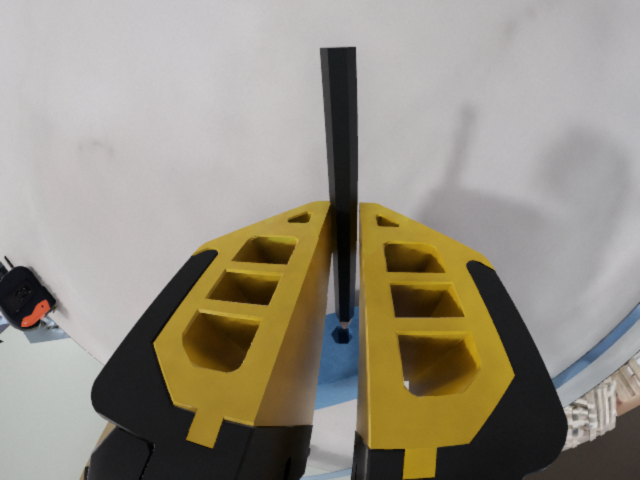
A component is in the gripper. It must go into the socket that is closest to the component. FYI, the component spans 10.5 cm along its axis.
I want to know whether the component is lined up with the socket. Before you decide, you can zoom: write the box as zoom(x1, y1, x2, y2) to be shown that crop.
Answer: zoom(290, 280, 390, 380)
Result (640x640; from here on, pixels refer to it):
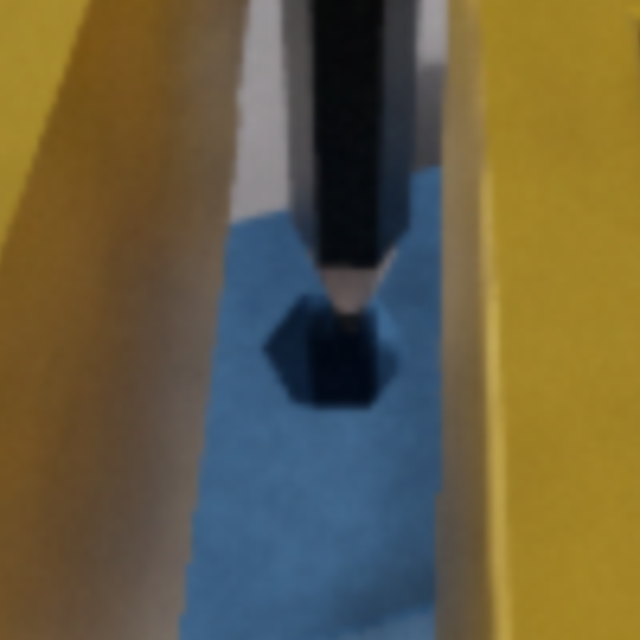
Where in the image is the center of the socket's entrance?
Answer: (336, 349)
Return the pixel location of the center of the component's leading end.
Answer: (349, 328)
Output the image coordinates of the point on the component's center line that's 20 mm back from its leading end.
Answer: (350, 160)
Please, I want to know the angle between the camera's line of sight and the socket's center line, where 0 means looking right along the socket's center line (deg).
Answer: 26
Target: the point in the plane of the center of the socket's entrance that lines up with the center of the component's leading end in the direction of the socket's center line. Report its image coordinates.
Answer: (350, 343)
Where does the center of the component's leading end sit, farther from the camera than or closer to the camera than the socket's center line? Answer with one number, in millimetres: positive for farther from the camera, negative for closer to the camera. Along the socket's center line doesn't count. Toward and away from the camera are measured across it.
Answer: +0.4
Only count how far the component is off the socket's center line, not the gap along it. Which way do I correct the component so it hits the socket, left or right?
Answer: left
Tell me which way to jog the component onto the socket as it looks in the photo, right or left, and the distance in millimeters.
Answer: Left, 1.0 millimeters
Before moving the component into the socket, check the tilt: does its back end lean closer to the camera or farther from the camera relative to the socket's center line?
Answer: farther
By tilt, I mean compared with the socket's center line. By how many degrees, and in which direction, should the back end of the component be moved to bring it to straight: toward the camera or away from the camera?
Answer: 4°, toward the camera
